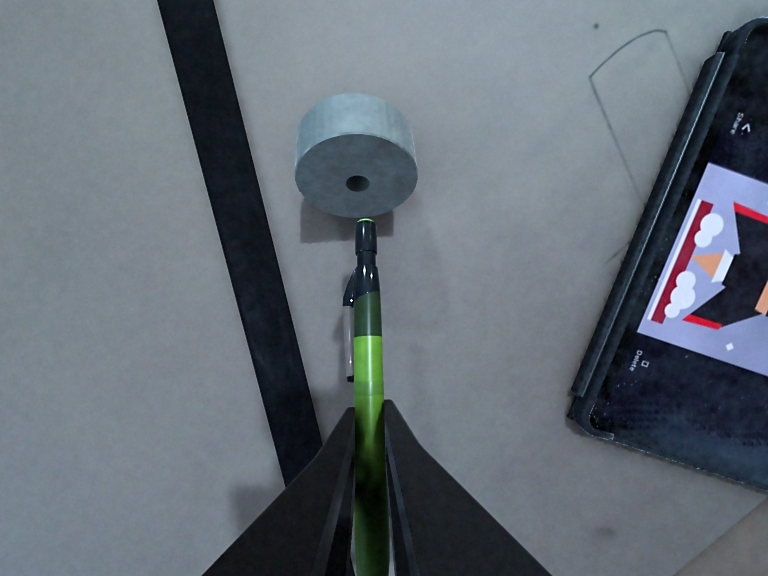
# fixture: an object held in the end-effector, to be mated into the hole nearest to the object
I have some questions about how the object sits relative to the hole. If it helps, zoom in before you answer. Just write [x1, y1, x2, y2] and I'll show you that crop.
[290, 140, 430, 280]
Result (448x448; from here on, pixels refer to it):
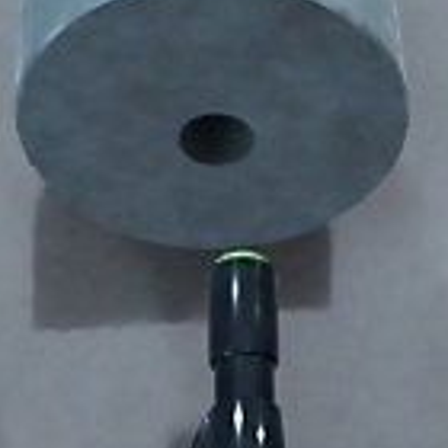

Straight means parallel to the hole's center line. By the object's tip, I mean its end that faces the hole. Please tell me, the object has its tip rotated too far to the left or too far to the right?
Too far to the right.

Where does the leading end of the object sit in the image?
(242, 262)

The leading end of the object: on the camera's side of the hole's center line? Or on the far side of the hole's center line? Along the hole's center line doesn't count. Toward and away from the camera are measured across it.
far side

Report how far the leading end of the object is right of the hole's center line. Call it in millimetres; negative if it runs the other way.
3

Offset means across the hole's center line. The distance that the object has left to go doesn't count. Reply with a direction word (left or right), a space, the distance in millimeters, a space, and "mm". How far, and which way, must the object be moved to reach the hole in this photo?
left 3 mm

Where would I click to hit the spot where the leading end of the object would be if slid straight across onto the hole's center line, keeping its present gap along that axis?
(222, 254)

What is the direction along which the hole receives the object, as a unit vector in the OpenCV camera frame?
[-0.07, -0.94, 0.34]

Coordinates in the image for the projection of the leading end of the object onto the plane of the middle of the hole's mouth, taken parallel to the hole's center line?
(235, 149)

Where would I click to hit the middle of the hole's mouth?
(216, 140)

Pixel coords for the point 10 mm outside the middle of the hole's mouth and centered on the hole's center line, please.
(219, 197)

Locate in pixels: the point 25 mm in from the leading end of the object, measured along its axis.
(245, 428)
